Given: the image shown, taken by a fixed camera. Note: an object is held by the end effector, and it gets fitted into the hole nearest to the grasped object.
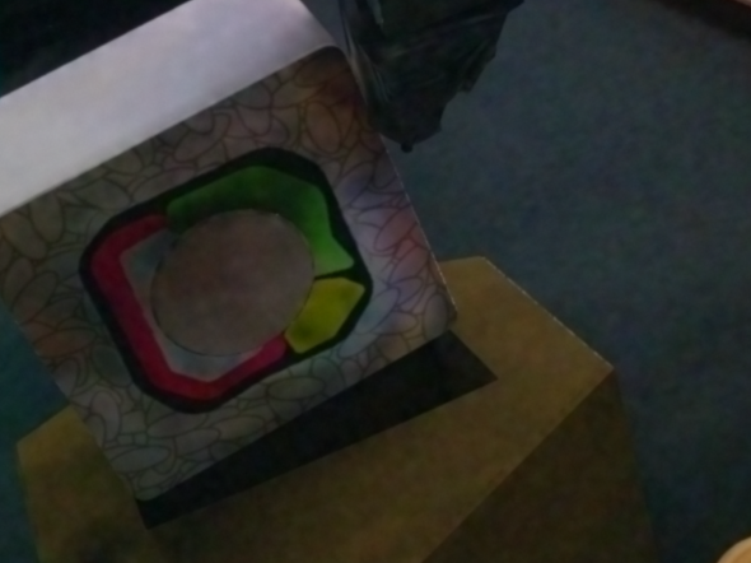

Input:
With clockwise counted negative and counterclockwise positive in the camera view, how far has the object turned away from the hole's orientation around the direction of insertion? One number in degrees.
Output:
-2°
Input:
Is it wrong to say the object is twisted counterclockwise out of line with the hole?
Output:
Yes
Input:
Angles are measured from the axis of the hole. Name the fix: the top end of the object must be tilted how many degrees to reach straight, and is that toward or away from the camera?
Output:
12 degrees away from the camera
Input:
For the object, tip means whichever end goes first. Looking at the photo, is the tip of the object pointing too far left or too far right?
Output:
It's pointing too far right.
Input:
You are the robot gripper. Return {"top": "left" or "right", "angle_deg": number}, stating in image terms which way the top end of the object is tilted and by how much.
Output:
{"top": "left", "angle_deg": 8}
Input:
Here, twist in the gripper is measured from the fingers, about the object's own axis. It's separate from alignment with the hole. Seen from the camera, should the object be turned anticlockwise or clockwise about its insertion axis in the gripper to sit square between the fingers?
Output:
Clockwise
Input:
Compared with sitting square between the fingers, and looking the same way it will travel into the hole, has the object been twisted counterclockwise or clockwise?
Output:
counterclockwise
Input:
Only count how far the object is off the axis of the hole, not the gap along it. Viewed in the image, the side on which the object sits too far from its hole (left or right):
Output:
Left
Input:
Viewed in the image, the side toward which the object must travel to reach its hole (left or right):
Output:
Right
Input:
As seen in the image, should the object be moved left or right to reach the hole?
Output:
Right
